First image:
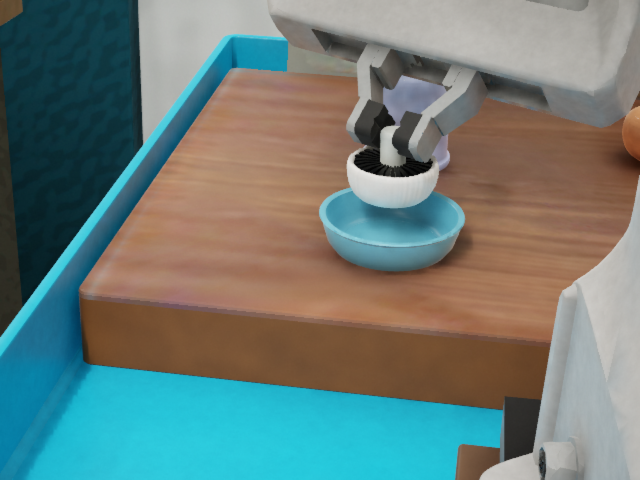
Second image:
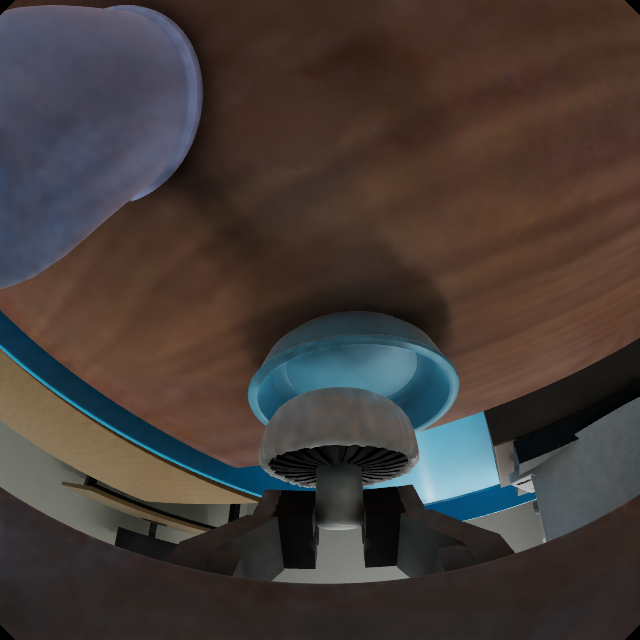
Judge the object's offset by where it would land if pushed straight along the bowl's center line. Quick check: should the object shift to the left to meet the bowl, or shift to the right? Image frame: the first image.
It should shift to the right.
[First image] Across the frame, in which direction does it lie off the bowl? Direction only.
left
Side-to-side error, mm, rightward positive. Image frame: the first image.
-1.0 mm
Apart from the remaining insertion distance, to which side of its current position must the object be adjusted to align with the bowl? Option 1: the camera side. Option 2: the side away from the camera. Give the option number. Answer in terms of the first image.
1
